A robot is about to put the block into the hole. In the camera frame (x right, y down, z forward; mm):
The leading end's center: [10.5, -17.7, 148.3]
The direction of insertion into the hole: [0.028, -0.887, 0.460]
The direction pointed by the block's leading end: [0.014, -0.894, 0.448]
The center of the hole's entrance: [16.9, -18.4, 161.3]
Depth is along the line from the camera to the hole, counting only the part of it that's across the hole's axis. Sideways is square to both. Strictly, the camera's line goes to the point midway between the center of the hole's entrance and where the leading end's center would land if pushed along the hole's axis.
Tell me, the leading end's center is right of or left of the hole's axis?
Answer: Left
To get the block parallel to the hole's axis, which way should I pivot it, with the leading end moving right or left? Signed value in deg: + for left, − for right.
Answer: -0.7
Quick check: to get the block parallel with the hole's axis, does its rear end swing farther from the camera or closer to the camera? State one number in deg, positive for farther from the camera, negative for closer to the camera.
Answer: -0.8
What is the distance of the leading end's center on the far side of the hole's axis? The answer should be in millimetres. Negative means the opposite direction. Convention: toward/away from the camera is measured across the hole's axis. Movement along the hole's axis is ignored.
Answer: -11.7
